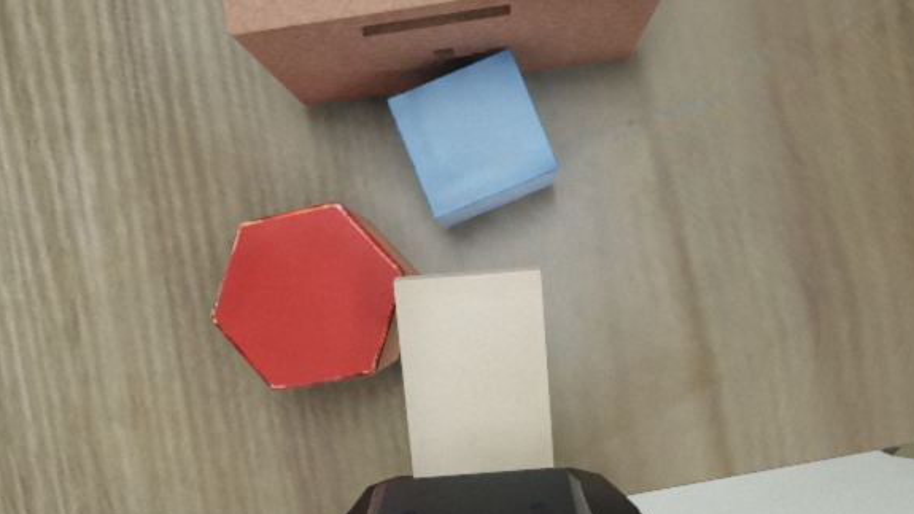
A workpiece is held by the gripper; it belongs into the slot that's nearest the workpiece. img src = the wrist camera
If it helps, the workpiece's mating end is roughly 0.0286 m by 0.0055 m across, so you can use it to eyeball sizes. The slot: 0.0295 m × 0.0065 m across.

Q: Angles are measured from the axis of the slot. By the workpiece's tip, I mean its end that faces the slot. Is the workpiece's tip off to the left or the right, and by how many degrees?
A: The right, 2°
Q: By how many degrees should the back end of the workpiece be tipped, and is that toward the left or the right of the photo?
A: 2°, toward the right.
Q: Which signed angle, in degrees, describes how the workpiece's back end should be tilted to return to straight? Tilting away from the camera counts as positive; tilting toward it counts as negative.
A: -18°
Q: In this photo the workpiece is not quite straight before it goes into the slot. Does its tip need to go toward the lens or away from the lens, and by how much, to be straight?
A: Away from the lens, 18°
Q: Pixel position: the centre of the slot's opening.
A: [435, 20]
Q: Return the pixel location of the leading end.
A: [466, 273]
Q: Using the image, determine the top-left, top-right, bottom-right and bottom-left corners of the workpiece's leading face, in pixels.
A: [394, 276], [539, 264], [540, 270], [393, 281]
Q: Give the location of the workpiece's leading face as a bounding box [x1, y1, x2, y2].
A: [393, 264, 540, 281]
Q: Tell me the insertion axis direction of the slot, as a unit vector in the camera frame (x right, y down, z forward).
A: [-0.13, -0.99, 0.02]
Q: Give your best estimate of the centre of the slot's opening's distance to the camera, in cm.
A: 18.2 cm
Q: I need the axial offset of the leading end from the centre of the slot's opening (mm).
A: 49.6
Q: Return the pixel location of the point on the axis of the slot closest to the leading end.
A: [469, 272]
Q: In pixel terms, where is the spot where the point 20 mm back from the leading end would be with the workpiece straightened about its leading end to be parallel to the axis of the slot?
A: [480, 375]
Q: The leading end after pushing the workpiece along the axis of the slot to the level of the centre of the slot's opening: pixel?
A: [433, 21]
